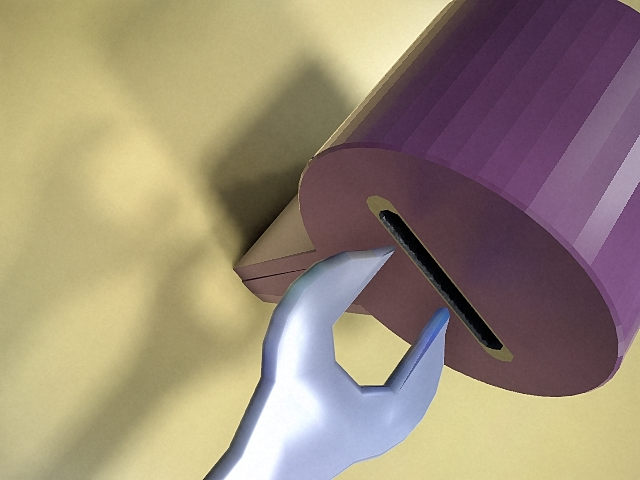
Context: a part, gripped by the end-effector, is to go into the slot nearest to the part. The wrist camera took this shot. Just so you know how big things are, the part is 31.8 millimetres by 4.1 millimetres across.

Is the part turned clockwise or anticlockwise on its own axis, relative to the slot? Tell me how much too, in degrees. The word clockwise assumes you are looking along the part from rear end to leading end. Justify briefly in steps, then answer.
Across its leading end, its midline runs from (391, 240) to (448, 312)
Matched to the slot, that would run from (390, 240) to (450, 312)
So it's rolled about 3° clockwise
Final answer: 3° clockwise
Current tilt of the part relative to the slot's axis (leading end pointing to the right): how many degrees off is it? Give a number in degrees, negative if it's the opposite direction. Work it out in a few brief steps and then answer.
Leading end at (420, 277)
30 mm back along its center line: (298, 429)
If it were straight, that would be at (309, 434)
The difference has a component of 12.6 px to the left
At about 7.18 px/mm, that's 12.6 / 7.18 = 1.8 mm
Its rear end leans asin(1.8 / 30) = 3° that way, so its leading end points to the right
Final answer: 3
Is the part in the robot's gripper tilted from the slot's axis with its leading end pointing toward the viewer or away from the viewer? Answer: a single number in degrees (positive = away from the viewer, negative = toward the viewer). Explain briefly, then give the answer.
If it were straight, the part would be seen about 62° from end-on
It's seen about 68° from end-on
Its rear end leans 68 - 62 = 6° away from the viewer, so its leading end points toward the viewer
Final answer: -6
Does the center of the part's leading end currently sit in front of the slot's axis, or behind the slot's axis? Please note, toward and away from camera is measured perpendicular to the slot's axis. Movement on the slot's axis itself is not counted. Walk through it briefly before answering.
Leading end at (420, 277), slot at (442, 283)
Gap along the axis ≈ 3.5 mm
Pushed straight in, it lands at (432, 261)
Its miss has a component of 12.1 px toward the viewer
Scale that way ≈ 3.0 px/mm
Offset = 12.1 / 3.0 = 4.0 mm
Final answer: In front
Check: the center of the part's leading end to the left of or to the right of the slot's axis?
Left
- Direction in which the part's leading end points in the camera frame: [0.63, -0.71, 0.33]
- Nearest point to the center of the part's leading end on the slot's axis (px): (431, 299)
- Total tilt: 6°
